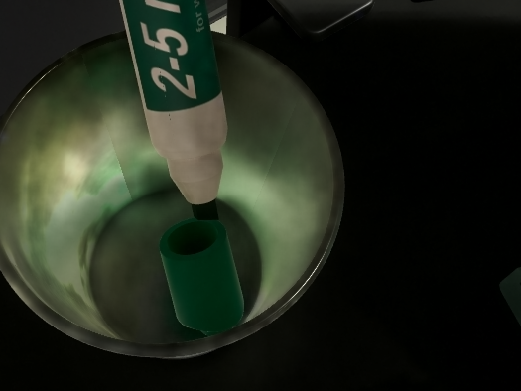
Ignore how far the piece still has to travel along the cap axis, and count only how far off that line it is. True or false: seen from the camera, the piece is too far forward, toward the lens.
True
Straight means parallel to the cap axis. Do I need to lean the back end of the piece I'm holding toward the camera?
Yes.
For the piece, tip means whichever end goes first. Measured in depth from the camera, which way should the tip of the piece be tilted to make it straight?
Away from the camera
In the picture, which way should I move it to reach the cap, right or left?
left
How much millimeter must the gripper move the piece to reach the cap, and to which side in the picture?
4.9 mm to the left
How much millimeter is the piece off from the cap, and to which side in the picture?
4.9 mm to the right
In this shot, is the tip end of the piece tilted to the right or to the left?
It's tilted to the left.
